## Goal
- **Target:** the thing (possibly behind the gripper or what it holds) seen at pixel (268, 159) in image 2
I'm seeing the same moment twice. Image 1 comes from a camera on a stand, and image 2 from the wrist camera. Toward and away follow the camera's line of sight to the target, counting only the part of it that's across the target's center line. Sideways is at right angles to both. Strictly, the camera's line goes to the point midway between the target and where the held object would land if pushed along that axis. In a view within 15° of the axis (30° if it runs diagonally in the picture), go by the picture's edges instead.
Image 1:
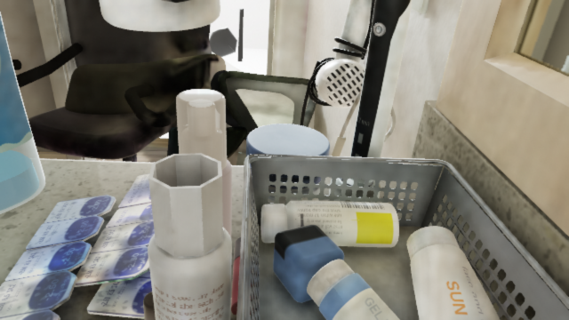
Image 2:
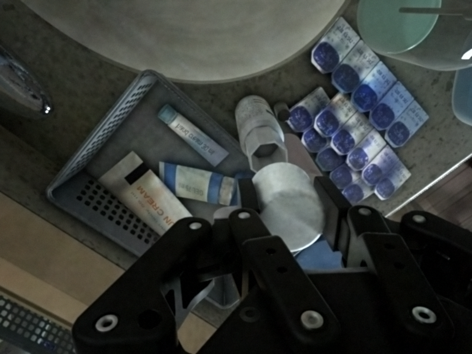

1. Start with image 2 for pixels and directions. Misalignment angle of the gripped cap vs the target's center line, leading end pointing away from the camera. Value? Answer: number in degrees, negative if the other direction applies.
4
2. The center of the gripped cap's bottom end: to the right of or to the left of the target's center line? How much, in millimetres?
0 mm
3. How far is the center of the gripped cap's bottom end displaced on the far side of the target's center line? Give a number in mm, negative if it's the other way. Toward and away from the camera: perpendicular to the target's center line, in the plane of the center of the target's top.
-8
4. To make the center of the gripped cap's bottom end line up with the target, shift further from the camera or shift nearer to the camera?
Further
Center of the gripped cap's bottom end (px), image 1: (163, 18)
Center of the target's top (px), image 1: (186, 169)
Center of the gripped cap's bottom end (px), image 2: (279, 190)
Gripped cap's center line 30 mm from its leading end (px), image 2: (289, 218)
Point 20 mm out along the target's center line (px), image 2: (273, 172)
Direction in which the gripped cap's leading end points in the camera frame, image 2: [-0.04, -0.39, 0.92]
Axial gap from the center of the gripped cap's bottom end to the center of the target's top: 57 mm
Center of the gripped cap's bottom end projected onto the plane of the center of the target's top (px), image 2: (264, 150)
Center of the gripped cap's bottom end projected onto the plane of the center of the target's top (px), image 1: (175, 179)
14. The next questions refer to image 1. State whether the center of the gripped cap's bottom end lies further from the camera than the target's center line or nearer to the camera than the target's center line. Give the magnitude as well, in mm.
Nearer, 7 mm
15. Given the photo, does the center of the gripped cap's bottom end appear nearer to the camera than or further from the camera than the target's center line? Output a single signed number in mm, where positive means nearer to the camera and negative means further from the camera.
7
